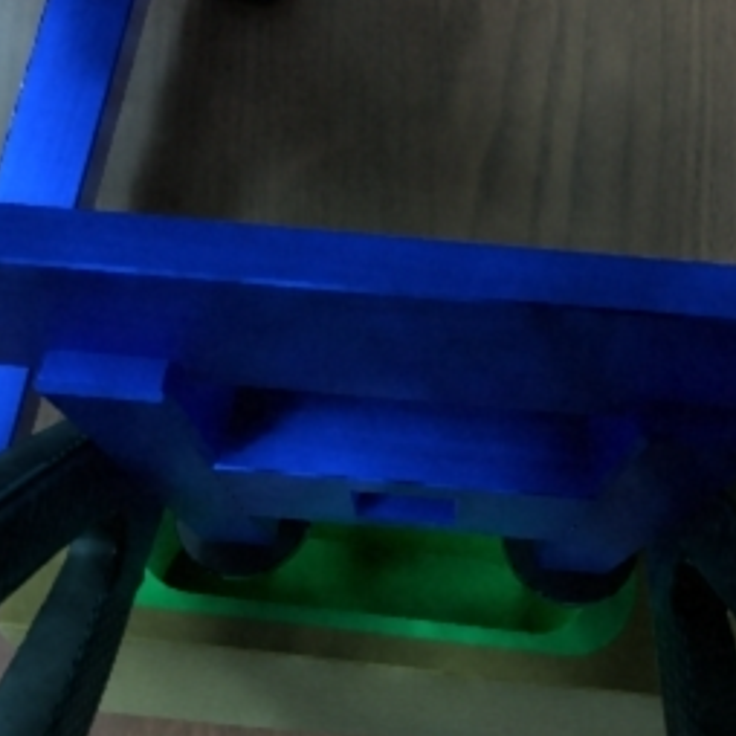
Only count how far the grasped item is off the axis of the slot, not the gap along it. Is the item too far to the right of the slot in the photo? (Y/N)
Y
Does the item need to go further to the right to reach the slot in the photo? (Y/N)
N
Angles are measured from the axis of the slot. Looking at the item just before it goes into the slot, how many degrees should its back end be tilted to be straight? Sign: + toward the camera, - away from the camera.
-12°
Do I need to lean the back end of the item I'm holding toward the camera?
No.
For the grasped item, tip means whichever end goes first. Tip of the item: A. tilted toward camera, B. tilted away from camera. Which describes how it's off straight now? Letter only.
B
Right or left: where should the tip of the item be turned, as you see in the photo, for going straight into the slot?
left
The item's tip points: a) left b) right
b
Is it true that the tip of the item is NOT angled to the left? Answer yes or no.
yes
